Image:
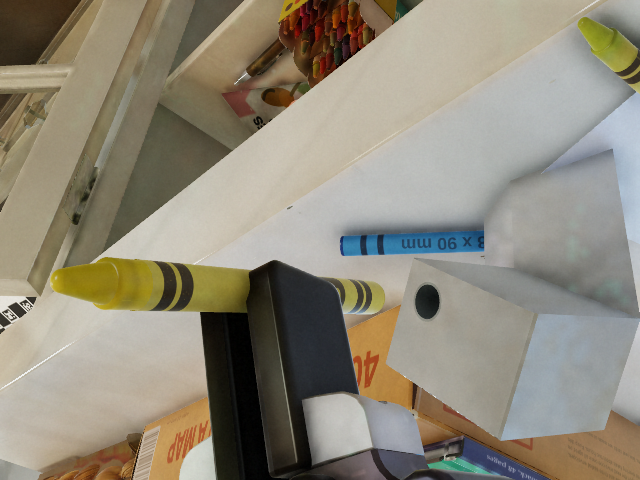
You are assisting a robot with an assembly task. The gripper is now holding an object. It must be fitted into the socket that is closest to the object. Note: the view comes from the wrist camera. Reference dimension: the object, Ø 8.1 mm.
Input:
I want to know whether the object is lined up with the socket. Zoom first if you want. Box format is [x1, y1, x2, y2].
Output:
[310, 230, 530, 450]
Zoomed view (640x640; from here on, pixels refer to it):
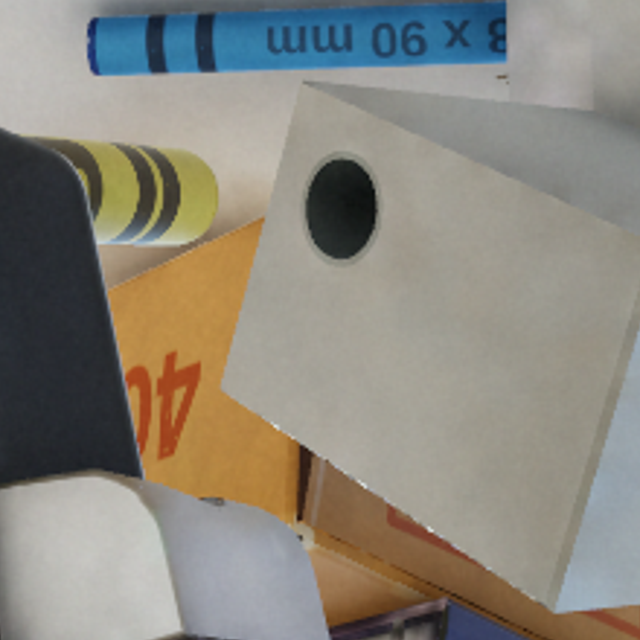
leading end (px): (179, 196)
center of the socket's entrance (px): (340, 208)
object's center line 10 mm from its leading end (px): (118, 193)
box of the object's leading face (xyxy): [137, 148, 222, 245]
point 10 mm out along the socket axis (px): (259, 204)
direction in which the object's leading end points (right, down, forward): [0.55, 0.09, 0.83]
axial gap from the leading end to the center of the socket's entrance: 22 mm
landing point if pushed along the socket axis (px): (370, 208)
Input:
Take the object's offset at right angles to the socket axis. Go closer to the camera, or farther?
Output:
Farther.
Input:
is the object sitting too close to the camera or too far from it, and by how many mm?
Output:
too close to the camera, 4 mm
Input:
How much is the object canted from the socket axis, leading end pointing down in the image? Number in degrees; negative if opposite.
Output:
0
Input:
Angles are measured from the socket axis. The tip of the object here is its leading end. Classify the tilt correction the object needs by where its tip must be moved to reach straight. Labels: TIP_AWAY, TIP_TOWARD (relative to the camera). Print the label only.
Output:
TIP_TOWARD
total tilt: 21 degrees
